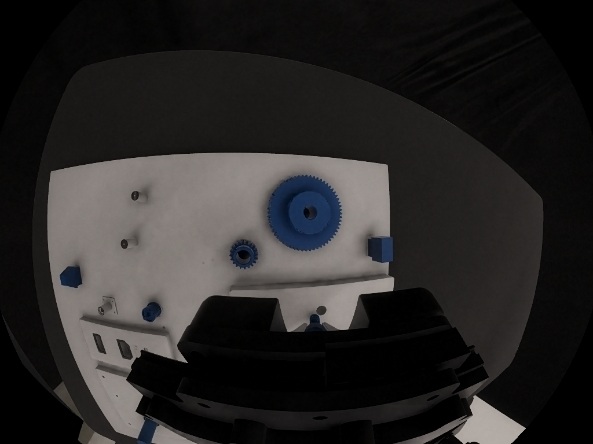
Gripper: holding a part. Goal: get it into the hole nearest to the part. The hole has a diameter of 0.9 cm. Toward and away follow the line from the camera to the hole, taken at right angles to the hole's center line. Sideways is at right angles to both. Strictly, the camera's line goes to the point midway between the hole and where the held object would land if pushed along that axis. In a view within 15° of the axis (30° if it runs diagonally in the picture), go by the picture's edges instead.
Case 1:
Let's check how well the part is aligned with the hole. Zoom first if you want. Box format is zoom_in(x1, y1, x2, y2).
zoom_in(290, 260, 390, 360)
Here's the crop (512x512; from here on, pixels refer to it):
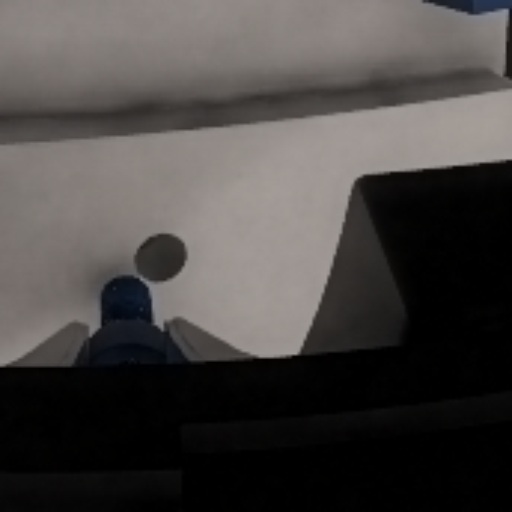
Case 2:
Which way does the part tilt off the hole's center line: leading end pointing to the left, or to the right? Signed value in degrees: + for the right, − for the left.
13
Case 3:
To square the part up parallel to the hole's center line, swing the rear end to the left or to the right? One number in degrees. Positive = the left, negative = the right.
-13
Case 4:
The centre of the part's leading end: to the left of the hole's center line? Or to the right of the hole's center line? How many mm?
Left, 8.5 mm
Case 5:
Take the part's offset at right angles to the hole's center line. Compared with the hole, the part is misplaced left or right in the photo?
Left
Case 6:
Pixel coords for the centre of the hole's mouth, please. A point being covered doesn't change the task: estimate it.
[161, 258]
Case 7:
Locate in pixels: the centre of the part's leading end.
[125, 296]
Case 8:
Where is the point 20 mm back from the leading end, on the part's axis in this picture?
[128, 353]
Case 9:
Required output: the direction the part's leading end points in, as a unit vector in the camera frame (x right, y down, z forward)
[0.06, 0.00, 1.00]
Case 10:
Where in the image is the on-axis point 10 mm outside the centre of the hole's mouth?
[181, 281]
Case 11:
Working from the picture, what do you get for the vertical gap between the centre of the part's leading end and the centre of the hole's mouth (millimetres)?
3.5 mm
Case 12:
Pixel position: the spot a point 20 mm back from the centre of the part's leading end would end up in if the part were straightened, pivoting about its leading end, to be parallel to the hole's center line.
[164, 350]
